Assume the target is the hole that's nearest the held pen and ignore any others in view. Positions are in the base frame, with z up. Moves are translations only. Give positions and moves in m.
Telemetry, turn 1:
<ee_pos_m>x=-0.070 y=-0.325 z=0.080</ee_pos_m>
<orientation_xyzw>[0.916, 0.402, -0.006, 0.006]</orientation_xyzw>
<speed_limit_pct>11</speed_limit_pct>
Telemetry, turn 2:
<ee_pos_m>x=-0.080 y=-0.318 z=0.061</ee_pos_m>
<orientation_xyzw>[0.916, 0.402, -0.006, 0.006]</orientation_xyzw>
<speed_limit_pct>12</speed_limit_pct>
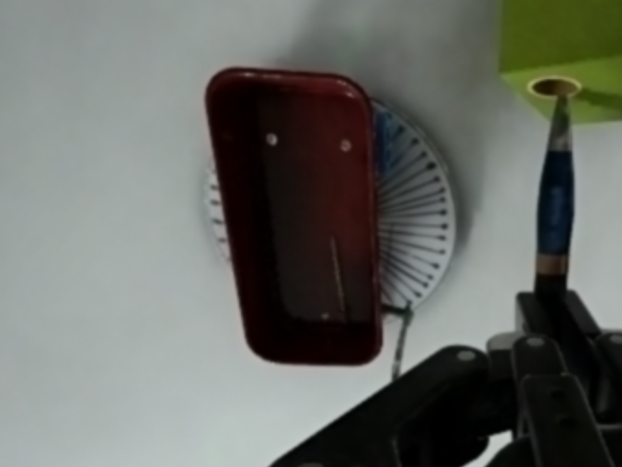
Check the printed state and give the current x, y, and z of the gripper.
x=-0.080 y=-0.318 z=0.061

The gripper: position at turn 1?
x=-0.070 y=-0.325 z=0.080

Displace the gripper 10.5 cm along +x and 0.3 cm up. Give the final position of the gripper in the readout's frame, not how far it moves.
x=0.025 y=-0.318 z=0.064
